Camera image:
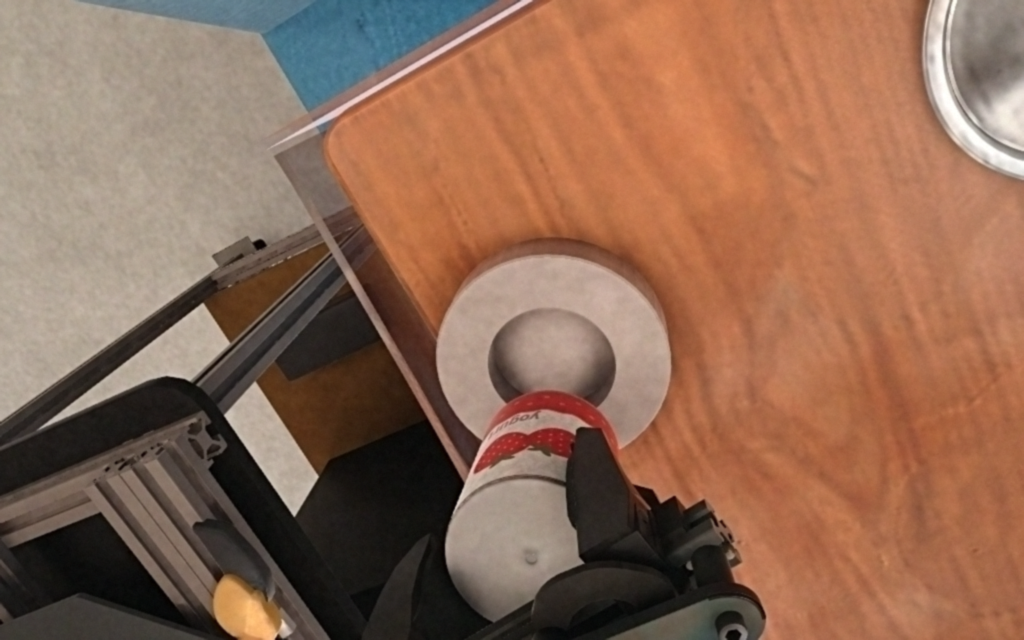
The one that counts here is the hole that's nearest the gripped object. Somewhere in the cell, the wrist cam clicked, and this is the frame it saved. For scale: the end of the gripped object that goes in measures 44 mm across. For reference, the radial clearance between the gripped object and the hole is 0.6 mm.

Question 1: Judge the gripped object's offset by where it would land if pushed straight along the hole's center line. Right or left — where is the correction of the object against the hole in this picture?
Left
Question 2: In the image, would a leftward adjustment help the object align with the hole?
Yes
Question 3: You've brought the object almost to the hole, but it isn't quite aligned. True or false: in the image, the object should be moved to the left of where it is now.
True
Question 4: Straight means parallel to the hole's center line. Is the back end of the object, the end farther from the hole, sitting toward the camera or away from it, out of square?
Toward the camera
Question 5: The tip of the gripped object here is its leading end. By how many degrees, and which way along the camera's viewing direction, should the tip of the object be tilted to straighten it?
7° toward the camera
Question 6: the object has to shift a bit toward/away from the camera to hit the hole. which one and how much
toward, 14 mm
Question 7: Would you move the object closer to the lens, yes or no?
Yes
